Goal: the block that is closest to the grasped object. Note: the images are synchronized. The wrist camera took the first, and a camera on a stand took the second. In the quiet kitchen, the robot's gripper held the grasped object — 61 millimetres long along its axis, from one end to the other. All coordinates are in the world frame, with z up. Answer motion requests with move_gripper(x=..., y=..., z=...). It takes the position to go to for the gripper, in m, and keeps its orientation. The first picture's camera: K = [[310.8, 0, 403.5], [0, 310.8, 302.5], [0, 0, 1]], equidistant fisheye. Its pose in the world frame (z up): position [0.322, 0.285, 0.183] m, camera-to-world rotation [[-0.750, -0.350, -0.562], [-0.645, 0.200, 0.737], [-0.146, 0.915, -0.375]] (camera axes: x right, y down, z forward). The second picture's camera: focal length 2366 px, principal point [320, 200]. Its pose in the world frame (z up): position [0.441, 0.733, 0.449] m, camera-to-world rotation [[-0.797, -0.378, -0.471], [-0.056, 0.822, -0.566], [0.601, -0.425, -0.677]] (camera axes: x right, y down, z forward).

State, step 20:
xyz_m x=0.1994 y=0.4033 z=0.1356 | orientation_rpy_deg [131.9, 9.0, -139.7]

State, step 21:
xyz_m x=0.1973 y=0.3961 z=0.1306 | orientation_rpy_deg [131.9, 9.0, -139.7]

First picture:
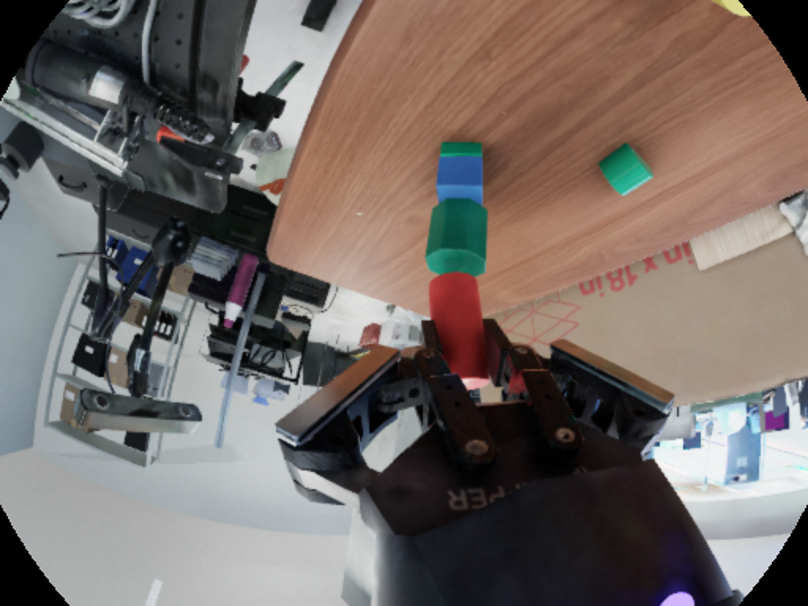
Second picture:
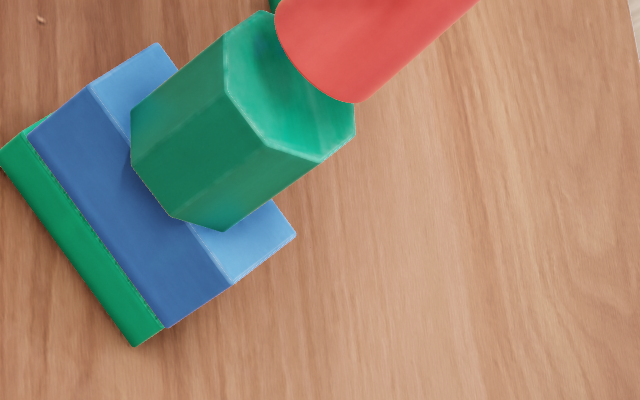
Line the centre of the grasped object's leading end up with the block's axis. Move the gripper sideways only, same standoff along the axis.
move_gripper(x=0.1958, y=0.3966, z=0.1306)

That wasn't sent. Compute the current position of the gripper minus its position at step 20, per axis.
x=-0.0021 y=-0.0072 z=-0.0050

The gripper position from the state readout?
x=0.1973 y=0.3961 z=0.1306

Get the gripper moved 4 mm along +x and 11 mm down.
move_gripper(x=0.2013, y=0.3961, z=0.1196)
